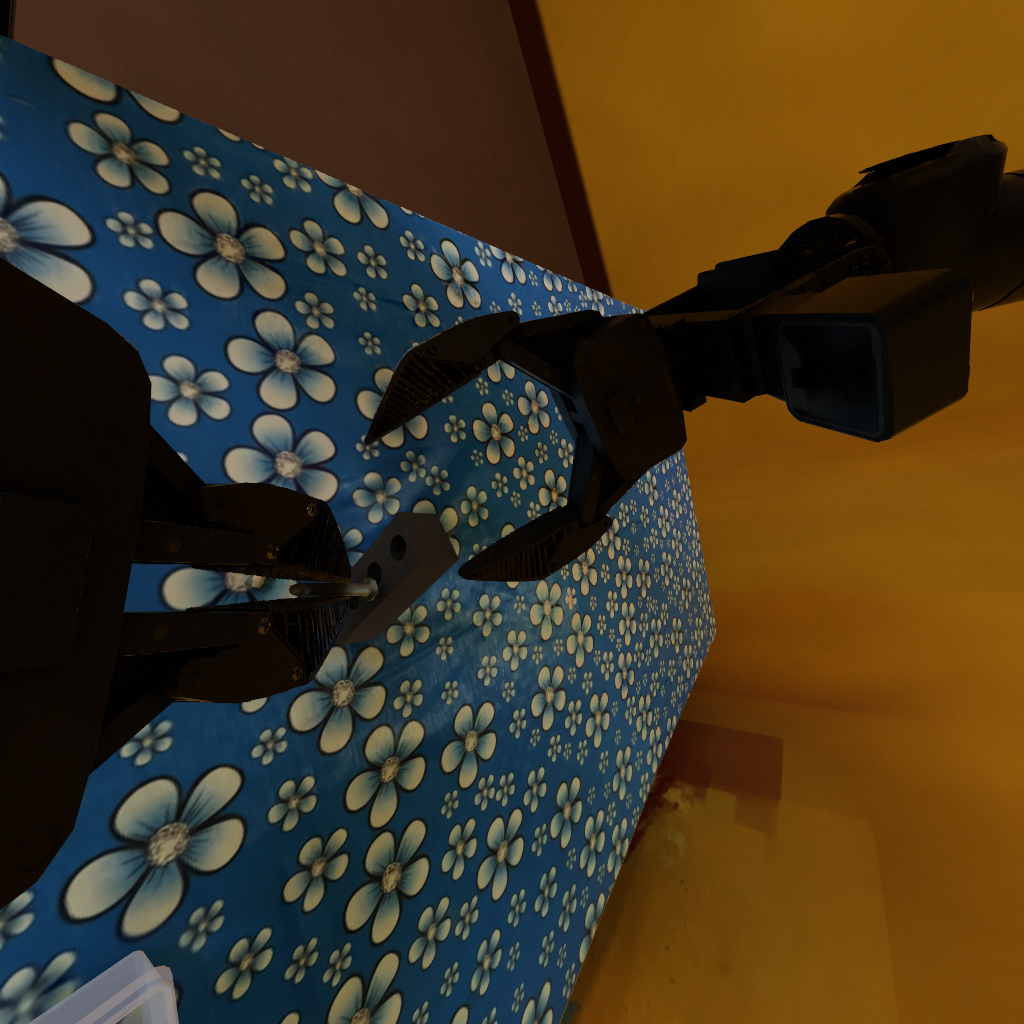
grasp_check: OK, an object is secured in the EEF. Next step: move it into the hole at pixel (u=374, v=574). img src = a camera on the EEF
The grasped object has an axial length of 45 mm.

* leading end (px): [371, 589]
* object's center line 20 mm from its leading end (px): [340, 589]
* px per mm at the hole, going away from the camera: 1.1
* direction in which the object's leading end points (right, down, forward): [0.42, 0.16, 0.89]
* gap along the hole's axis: 6.6 mm
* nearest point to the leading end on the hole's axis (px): [362, 575]
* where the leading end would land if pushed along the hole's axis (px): [383, 588]
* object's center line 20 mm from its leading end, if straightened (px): [333, 593]
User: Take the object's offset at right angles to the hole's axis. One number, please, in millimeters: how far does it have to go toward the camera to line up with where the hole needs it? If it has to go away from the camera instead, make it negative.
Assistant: -7.3 mm
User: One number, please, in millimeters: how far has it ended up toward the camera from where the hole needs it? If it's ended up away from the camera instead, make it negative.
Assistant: +7.3 mm
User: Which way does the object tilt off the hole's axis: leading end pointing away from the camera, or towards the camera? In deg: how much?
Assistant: 14 deg away
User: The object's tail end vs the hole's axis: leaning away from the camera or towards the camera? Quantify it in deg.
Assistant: 14 deg towards
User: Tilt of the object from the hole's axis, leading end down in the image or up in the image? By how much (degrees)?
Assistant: 5 deg down
